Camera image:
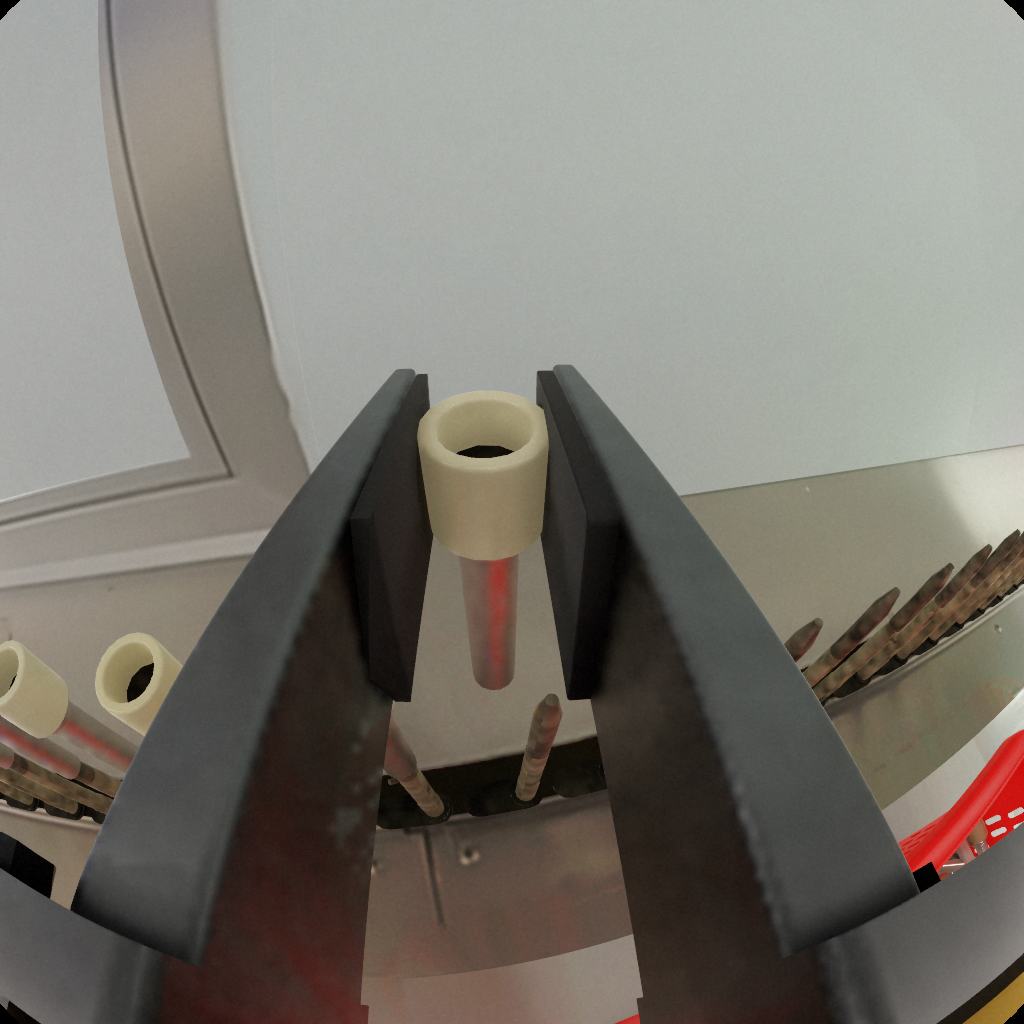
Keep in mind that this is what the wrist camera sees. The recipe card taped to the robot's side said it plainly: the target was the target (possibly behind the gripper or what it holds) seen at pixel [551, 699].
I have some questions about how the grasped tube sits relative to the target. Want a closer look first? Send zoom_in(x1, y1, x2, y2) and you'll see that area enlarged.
zoom_in(430, 550, 630, 750)
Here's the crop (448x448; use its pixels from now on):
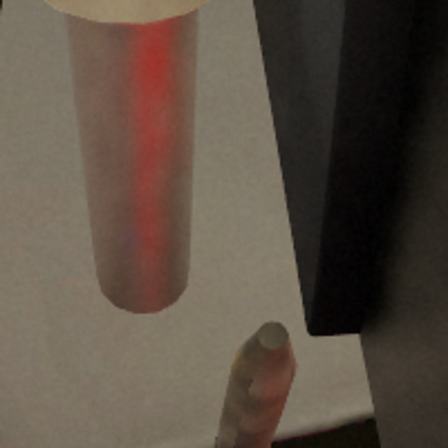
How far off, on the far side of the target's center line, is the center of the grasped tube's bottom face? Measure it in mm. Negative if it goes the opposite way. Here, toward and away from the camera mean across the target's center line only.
6.3
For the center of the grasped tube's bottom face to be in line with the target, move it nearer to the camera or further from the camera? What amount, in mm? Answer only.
6.3 mm nearer
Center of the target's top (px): [273, 335]
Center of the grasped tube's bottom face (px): [143, 272]
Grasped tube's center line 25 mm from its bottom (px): [138, 176]
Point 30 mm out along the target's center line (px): [300, 231]
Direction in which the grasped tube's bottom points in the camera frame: [-0.01, 0.70, 0.72]
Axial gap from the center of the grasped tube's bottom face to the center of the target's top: 1.3 mm
